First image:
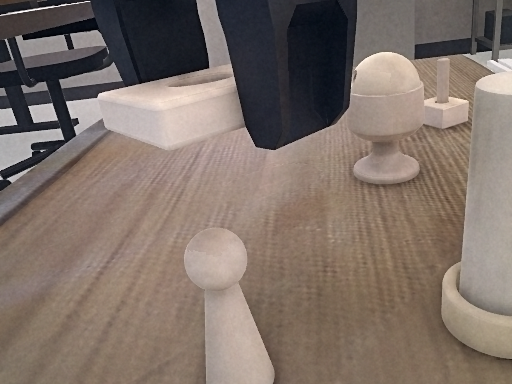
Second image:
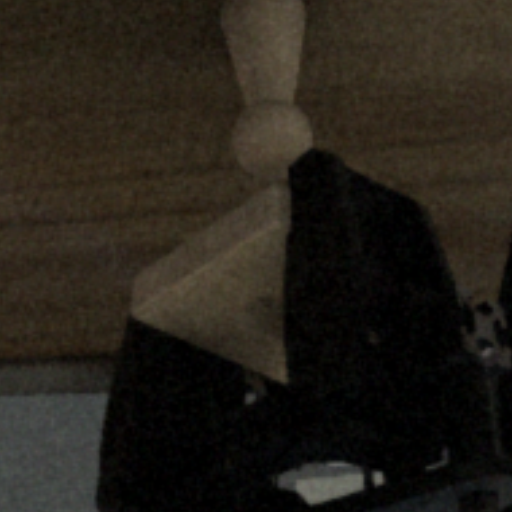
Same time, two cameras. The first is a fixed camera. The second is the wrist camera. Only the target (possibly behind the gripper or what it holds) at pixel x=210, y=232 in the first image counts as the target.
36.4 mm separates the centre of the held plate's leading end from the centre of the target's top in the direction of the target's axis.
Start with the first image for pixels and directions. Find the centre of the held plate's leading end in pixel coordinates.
(209, 117)
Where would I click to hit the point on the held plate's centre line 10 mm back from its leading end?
(202, 80)
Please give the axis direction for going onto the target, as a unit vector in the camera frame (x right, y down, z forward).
[0.14, 0.90, 0.42]
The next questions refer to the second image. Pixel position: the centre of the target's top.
(274, 167)
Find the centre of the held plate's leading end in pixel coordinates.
(284, 276)
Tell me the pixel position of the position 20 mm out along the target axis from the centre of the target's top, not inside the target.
(279, 233)
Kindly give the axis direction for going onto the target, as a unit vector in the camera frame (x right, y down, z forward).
[-0.03, -0.76, 0.65]
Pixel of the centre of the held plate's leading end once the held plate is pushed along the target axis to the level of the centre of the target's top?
(275, 148)
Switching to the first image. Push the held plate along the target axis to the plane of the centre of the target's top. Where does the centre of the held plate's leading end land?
(230, 232)
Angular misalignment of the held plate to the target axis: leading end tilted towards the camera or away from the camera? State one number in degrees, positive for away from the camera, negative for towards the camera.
-4
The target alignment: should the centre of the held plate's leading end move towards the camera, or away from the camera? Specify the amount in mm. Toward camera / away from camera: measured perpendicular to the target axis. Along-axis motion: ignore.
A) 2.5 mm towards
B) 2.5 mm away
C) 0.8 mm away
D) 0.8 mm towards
B
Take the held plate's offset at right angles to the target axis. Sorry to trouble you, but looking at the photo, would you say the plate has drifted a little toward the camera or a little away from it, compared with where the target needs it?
toward
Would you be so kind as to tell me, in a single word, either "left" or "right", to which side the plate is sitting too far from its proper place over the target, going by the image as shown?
right
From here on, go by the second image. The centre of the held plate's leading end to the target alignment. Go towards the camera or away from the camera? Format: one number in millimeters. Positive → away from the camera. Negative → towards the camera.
6.6
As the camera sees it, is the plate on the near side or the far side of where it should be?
the near side
